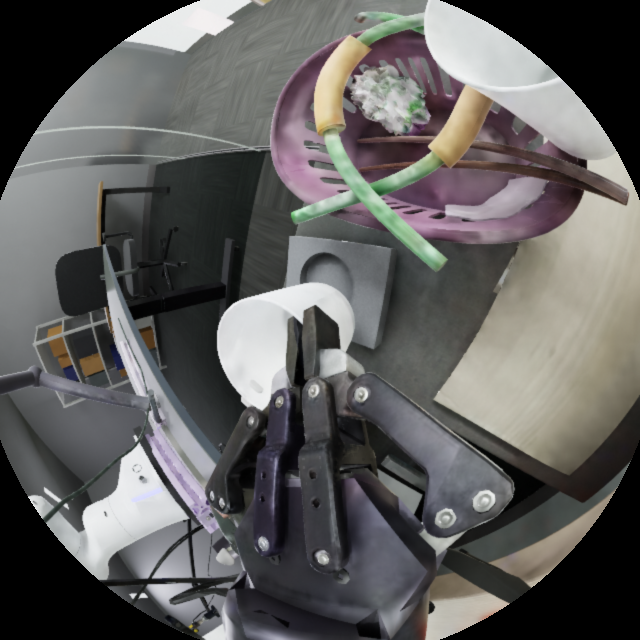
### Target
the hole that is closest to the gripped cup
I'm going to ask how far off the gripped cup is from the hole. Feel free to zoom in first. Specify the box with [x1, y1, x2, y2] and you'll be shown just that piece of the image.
[170, 210, 430, 470]
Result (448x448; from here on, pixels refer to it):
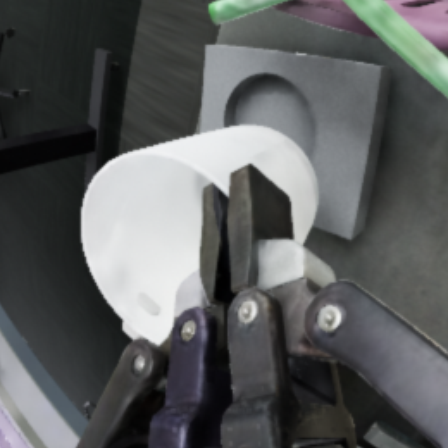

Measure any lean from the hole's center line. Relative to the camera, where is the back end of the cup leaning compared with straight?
Toward the camera

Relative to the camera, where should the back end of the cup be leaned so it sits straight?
Away from the camera

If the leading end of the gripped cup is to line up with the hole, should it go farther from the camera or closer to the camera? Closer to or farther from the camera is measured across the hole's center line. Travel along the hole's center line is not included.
farther

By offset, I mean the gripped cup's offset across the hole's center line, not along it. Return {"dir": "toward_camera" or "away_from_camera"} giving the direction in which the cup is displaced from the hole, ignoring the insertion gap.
{"dir": "toward_camera"}
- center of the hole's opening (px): (266, 128)
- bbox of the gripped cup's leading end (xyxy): [198, 125, 318, 248]
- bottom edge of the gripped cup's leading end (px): (276, 248)
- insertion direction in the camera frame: [0.58, -0.25, 0.78]
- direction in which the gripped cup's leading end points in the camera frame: [0.34, -0.28, 0.90]
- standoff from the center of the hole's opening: 45 mm
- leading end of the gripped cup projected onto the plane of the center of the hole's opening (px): (300, 170)
